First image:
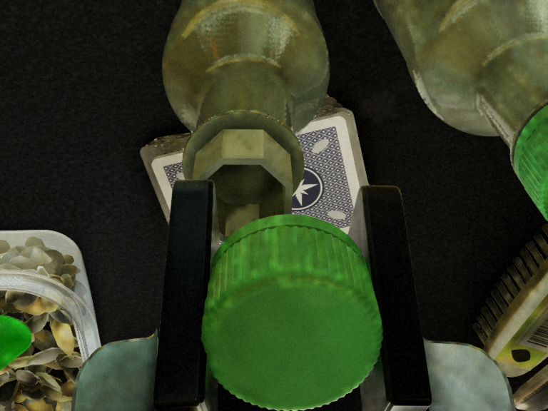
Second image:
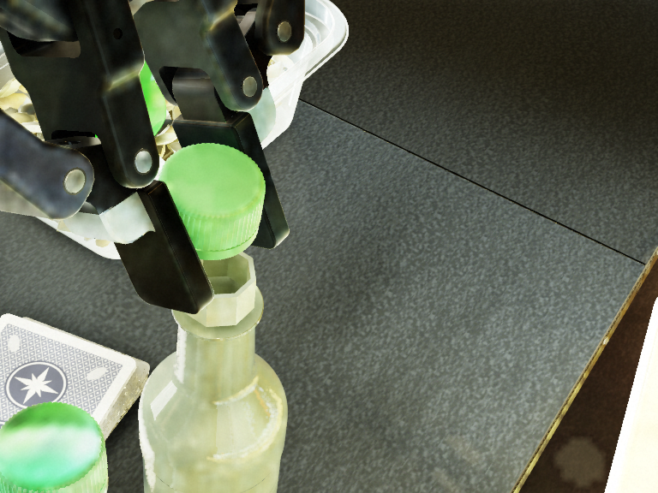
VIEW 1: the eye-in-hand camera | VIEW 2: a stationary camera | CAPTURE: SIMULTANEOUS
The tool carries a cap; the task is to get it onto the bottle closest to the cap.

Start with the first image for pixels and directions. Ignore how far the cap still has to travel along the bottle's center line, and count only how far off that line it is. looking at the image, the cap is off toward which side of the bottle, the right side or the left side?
the right side
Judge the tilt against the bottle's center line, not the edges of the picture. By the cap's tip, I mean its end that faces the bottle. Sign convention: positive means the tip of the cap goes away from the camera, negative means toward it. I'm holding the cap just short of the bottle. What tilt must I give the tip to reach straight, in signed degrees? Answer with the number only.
-5
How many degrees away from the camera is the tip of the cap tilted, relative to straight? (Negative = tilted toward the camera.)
5°
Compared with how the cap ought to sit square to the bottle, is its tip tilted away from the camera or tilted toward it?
Away from the camera
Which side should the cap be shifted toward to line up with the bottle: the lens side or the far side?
the far side
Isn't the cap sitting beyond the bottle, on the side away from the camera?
No
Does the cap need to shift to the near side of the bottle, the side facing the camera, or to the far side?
far
